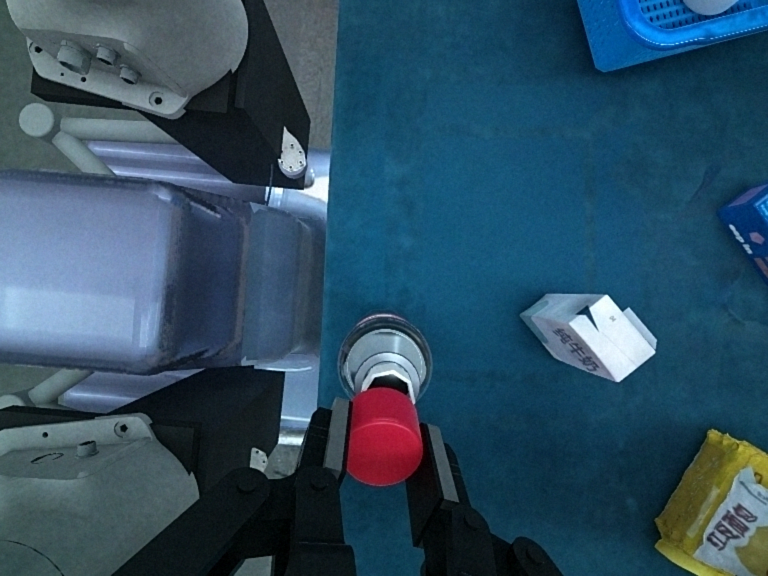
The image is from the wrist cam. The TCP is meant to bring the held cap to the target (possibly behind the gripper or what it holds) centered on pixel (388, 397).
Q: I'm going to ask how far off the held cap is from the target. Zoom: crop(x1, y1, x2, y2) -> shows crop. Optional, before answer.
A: crop(310, 320, 470, 480)
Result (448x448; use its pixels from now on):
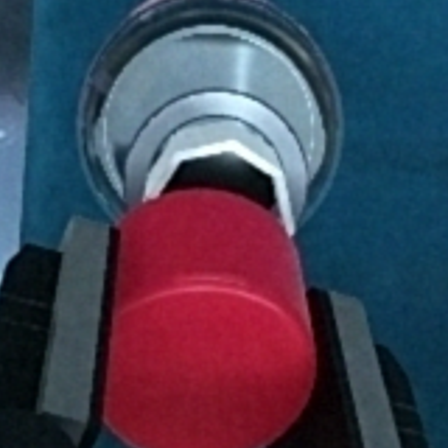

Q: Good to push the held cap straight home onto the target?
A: No. Tilt the held cap's back end 18.6 degrees toward the viewer, pivoting on its leading end. Shift the held cap 3.8 mm to the right and 4.4 mm toward the viewer. Then slide it straight on.
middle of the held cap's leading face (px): (198, 277)
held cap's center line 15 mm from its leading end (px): (200, 350)
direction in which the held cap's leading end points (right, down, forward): [-0.03, -0.31, 0.95]
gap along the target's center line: 15.7 mm
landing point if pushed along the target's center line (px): (197, 244)
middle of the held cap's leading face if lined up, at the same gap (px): (222, 246)
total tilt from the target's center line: 18.6 degrees
